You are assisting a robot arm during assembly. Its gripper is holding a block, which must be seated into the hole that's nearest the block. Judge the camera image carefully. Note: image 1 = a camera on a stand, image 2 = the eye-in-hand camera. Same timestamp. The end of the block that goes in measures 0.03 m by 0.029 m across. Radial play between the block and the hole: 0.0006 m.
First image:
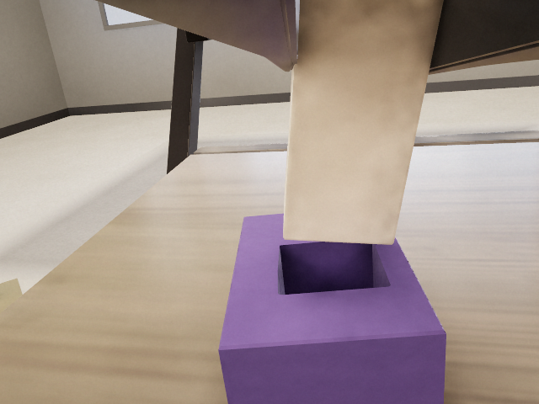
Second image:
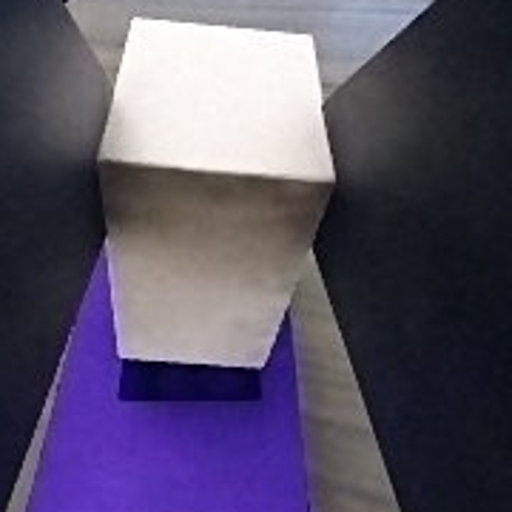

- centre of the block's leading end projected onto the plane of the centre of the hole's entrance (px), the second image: [202, 331]
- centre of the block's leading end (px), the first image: [333, 217]
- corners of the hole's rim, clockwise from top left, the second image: [136, 275], [255, 273], [261, 400], [115, 401]
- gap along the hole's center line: 15 mm
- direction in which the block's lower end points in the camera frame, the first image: [-0.06, 0.88, 0.48]
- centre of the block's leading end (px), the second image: [196, 294]
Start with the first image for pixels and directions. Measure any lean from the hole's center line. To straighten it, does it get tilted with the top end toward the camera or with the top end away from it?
Top away
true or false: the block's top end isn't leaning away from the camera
true
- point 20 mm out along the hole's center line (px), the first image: [324, 202]
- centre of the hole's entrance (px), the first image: [328, 263]
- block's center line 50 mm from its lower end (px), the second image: [219, 146]
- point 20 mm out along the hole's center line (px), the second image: [183, 281]
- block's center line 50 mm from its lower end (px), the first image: [360, 37]
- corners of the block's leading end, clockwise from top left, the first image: [284, 191], [376, 197], [393, 249], [282, 241]
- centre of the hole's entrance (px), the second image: [192, 331]
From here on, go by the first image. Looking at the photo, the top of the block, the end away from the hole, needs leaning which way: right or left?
left
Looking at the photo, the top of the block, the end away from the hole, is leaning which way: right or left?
right
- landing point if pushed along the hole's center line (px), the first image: [336, 262]
